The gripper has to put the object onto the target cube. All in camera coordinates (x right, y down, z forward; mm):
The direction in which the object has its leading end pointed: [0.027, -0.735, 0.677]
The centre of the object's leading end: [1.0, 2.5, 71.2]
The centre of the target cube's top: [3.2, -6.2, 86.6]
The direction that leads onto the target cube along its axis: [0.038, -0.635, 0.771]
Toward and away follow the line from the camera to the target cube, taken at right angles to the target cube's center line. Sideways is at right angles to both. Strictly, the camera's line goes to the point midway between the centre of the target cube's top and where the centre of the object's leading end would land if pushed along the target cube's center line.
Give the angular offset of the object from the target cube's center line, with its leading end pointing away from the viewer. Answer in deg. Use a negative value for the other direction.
-8
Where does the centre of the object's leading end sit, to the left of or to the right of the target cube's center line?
Left
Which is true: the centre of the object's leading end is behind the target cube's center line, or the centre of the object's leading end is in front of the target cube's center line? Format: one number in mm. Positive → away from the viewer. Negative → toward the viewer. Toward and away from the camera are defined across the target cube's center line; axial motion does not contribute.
-3
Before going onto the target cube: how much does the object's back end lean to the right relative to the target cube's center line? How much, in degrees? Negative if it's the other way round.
+1
